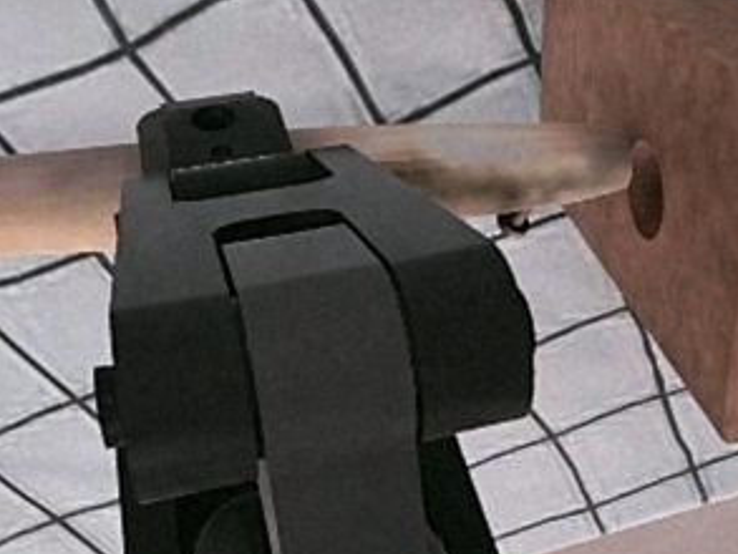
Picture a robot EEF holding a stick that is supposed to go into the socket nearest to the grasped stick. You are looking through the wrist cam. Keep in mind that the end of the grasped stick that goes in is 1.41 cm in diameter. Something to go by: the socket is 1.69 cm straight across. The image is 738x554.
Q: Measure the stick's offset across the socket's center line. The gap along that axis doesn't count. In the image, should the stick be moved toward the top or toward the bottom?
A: Bottom
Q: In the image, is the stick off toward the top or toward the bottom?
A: Top
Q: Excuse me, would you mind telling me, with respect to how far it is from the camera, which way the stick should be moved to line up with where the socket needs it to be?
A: Nearer the camera
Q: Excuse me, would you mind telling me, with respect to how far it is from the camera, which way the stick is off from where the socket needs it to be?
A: Too far from the camera
